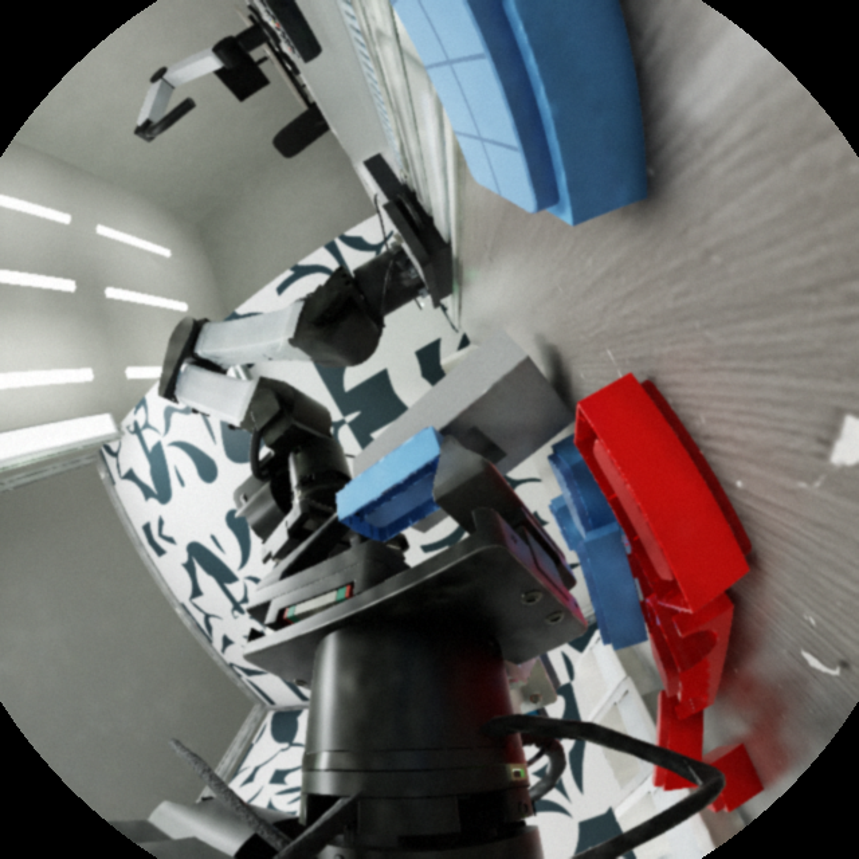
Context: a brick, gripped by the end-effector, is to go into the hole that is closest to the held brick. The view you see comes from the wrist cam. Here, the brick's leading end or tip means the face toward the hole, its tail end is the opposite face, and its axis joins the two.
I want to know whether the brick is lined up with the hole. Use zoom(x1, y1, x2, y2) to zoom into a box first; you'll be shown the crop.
zoom(200, 240, 590, 630)
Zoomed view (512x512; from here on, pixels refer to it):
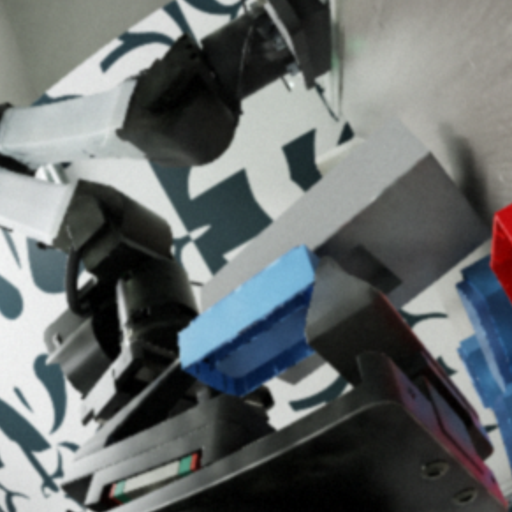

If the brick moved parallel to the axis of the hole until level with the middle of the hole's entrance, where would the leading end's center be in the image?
(260, 300)

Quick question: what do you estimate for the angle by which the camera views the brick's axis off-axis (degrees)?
45

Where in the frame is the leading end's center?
(260, 302)

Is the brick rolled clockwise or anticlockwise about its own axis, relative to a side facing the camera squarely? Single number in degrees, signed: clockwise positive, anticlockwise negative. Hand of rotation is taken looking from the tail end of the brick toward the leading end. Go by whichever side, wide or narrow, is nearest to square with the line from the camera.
-31

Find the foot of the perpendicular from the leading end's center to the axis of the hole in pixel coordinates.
(323, 311)

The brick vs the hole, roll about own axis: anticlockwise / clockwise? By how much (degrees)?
6° clockwise

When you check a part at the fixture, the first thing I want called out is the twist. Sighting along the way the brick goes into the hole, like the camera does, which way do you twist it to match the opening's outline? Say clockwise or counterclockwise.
counterclockwise

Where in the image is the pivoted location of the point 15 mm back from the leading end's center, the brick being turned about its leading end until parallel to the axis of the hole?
(266, 329)

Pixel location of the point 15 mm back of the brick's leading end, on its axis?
(266, 329)

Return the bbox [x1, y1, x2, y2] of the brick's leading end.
[186, 242, 336, 350]

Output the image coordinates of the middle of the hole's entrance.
(323, 310)

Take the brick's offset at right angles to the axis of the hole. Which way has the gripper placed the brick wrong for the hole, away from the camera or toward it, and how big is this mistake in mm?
Toward the camera, 15.4 mm.
